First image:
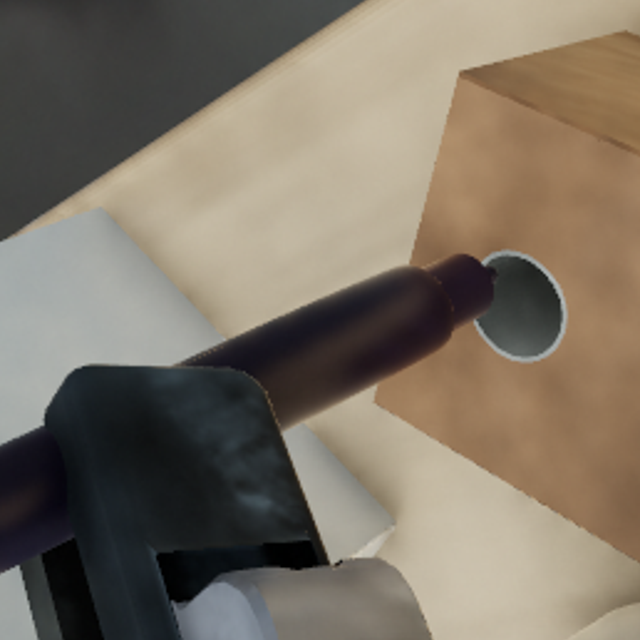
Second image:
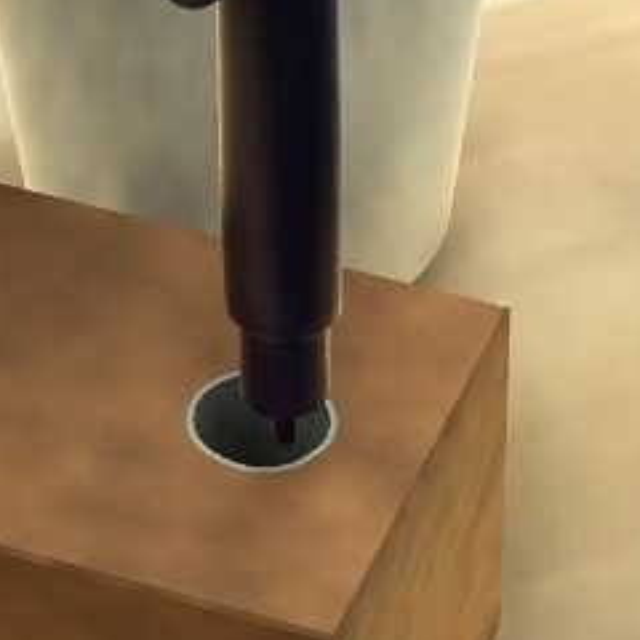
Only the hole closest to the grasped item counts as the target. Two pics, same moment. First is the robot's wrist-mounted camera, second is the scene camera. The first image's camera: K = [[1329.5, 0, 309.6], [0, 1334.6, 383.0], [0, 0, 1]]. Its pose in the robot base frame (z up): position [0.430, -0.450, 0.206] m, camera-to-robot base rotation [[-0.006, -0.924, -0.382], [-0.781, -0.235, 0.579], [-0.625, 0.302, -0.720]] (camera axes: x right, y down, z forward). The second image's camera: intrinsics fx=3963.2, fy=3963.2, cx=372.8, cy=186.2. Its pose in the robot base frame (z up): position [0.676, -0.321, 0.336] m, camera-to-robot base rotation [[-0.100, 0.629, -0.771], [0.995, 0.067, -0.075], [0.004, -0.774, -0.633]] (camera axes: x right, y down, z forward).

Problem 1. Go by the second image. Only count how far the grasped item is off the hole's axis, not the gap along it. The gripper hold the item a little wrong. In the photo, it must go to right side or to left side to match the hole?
Left side

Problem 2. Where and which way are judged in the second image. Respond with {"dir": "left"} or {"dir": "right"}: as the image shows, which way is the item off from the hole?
{"dir": "right"}

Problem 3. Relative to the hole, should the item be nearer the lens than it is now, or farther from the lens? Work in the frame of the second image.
Farther

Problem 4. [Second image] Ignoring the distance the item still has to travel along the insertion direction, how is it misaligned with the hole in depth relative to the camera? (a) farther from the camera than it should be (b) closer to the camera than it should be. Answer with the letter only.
b

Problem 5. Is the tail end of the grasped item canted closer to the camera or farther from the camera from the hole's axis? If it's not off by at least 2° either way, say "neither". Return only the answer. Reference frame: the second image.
neither

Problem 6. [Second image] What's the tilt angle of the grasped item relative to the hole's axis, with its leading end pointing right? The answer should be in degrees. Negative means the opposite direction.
0
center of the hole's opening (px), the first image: (515, 306)
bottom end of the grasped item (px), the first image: (493, 272)
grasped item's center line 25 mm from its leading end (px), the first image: (390, 323)
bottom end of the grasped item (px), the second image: (285, 442)
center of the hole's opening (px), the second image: (261, 419)
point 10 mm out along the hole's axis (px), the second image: (260, 349)
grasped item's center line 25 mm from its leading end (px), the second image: (281, 259)
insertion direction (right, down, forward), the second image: [0.00, 0.77, 0.63]
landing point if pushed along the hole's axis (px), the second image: (286, 451)
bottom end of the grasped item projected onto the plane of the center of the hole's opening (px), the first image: (498, 270)

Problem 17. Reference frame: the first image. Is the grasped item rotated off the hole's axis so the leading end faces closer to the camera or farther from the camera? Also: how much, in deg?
0°
